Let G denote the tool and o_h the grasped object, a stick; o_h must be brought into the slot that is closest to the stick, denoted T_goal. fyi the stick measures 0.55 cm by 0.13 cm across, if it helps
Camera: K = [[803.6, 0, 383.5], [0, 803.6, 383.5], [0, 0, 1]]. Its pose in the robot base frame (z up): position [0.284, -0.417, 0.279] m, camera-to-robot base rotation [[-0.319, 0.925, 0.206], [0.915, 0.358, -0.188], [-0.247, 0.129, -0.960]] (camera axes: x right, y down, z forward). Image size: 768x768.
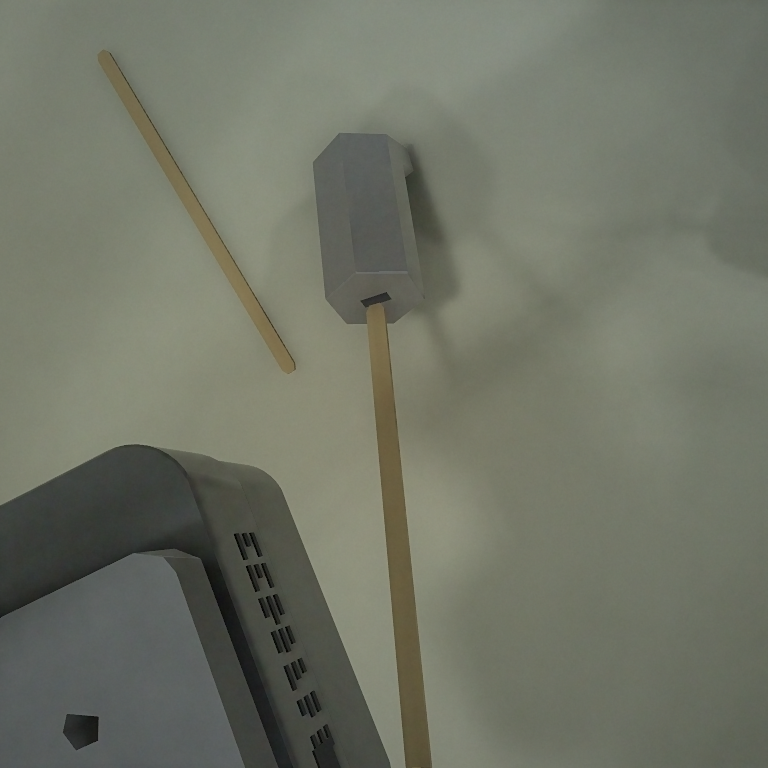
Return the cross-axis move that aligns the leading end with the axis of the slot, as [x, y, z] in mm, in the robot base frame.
[-0.4, 0.3, 0.2]

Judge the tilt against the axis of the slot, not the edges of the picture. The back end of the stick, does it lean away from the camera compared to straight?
No

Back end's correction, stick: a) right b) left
a

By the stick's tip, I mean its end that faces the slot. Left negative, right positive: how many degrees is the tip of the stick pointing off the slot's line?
2°

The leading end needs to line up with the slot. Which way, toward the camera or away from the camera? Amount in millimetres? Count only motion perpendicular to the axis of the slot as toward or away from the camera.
Toward, 0.4 mm

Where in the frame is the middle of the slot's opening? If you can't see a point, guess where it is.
(375, 299)

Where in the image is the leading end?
(375, 305)

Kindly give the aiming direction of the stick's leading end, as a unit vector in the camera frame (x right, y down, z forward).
[-0.08, -0.85, 0.52]

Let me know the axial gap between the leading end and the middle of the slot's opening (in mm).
1.6 mm

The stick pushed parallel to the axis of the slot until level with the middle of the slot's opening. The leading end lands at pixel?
(374, 300)

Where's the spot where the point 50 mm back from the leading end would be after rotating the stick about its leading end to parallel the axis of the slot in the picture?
(395, 463)
